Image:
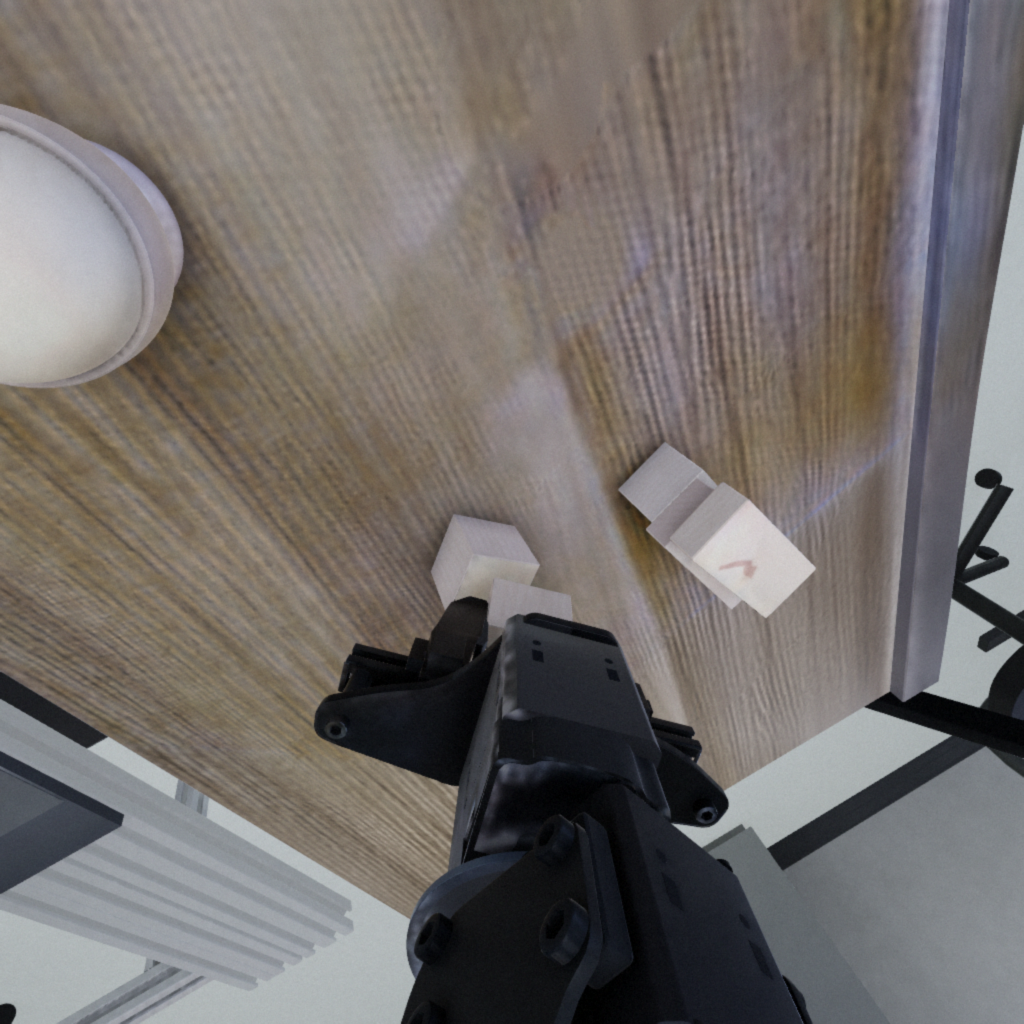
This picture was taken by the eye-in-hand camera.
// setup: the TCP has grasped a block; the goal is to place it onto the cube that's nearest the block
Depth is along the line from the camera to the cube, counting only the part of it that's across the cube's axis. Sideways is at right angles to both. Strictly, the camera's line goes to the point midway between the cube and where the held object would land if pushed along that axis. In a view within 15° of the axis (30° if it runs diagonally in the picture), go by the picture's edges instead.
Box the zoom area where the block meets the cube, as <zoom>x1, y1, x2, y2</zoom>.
<zoom>410, 490, 620, 700</zoom>
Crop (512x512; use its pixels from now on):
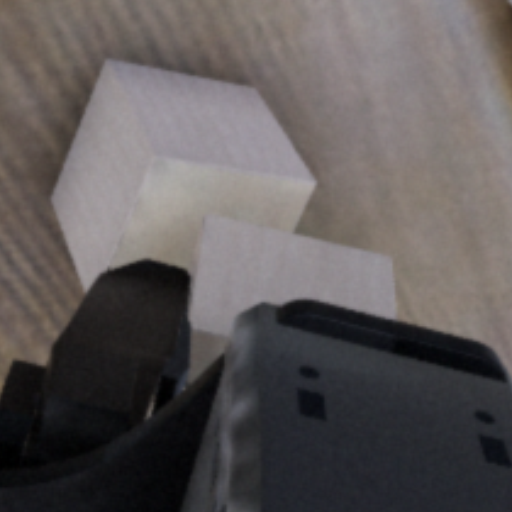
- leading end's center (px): (275, 308)
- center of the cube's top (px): (205, 245)
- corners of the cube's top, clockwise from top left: (154, 155), (320, 182), (250, 326), (88, 309)
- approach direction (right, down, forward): [-0.33, -0.50, 0.80]
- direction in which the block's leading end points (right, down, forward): [0.06, -0.44, 0.90]
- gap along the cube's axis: 14.8 mm
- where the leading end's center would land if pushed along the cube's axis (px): (244, 249)
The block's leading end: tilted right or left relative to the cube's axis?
right
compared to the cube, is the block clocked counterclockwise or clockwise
counterclockwise
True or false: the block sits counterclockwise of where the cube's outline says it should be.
True.
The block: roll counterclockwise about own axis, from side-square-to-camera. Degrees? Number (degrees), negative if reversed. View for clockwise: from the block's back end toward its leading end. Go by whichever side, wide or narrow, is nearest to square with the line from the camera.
-11
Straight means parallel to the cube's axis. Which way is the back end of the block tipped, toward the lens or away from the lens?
Toward the lens
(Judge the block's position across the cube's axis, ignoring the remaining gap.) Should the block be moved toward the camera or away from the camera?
toward the camera
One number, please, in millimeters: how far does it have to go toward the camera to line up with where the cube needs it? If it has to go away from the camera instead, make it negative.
+4.6 mm
